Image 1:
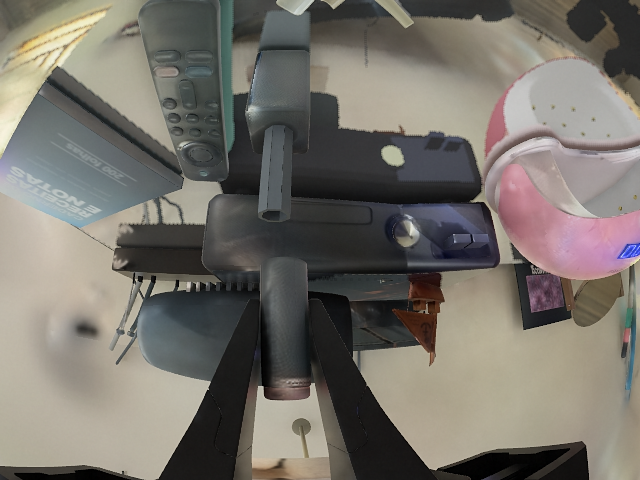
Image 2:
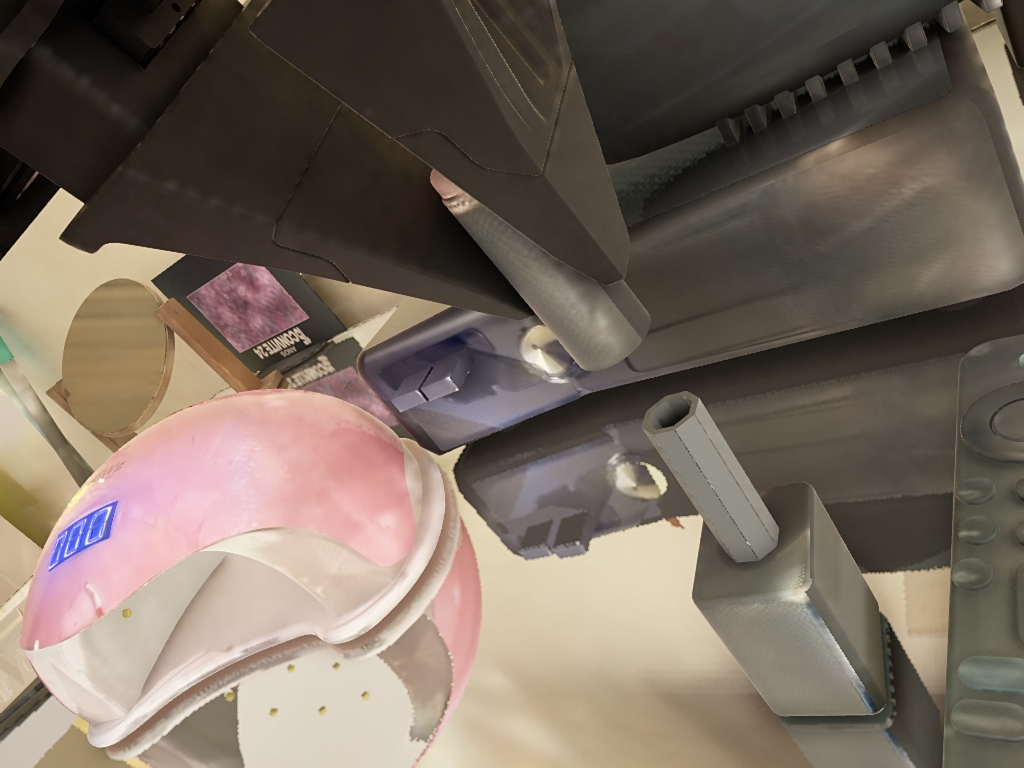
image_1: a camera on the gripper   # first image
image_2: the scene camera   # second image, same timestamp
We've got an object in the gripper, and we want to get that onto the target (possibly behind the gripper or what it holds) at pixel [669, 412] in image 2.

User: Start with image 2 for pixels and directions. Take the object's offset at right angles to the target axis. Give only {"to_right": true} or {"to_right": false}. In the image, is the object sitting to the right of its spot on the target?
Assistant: {"to_right": false}
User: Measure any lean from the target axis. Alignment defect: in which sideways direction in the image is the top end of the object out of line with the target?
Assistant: Left
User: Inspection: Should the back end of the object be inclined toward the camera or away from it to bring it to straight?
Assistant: The back end should be inclined 6° away from the camera.
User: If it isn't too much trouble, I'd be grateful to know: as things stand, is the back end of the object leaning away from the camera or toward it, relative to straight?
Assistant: Toward
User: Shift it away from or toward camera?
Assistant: Toward
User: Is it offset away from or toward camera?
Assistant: Away
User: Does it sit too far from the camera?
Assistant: Yes.
